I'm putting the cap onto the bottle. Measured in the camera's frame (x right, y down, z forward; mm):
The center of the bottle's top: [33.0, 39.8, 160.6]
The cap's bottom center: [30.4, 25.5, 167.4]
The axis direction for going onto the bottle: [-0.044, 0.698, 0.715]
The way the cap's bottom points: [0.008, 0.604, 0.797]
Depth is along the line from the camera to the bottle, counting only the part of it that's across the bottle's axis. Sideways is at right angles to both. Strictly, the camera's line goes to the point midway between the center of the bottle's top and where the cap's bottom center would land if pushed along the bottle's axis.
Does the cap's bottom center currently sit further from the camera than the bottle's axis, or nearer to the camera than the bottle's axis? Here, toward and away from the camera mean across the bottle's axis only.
further

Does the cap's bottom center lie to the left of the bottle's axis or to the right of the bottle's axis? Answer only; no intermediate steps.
left

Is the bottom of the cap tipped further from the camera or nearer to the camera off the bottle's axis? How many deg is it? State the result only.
further, 8 degrees

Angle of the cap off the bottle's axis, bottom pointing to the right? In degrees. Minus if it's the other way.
0
